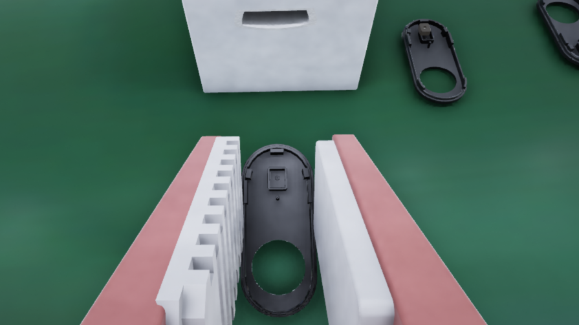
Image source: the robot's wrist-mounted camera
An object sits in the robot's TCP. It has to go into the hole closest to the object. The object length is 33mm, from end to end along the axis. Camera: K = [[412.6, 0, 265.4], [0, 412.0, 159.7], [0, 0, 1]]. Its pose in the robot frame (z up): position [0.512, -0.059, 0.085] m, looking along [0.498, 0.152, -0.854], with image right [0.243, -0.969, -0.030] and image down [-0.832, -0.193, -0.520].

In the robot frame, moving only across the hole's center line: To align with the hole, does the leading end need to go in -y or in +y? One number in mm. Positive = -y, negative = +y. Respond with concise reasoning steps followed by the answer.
Move right ≈ 0.2 mm, along [0.24, -0.97, 0.00]
Move away from the camera ≈ -3.3 mm, along [0.00, 0.00, -1.00]
y: 0.2 × -0.97 + -3.3 × 0.0 = -0.2 mm
=> 0.2
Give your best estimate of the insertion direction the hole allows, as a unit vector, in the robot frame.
[0.97, 0.24, 0.00]
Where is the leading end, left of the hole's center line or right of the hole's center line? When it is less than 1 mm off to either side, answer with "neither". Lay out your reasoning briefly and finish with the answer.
Leading end at (276, 143), hole at (275, 19)
Gap along the axis ≈ 32.7 mm
Pushed straight in, it lands at (274, 30)
Its miss has a component of 0.7 px left
Scale that way ≈ 4.21 px/mm
Offset = 0.7 / 4.21 = 0.2 mm
=> neither
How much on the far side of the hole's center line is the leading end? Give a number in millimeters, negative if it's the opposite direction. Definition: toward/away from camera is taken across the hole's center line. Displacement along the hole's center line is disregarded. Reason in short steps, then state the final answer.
Leading end at (276, 143), hole at (275, 19)
Gap along the axis ≈ 32.7 mm
Pushed straight in, it lands at (274, 30)
Its miss has a component of 11.0 px away from the camera
Scale that way ≈ 3.36 px/mm
Offset = 11.0 / 3.36 = 3.3 mm
=> 3.3
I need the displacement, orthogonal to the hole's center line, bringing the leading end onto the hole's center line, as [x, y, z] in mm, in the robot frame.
[0.0, -0.1, 3.3]
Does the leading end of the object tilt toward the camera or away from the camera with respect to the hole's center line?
toward
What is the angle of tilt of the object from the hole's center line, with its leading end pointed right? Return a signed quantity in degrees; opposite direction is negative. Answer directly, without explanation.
0
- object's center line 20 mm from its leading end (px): (278, 245)
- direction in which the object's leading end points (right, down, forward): [-0.01, -0.97, 0.23]
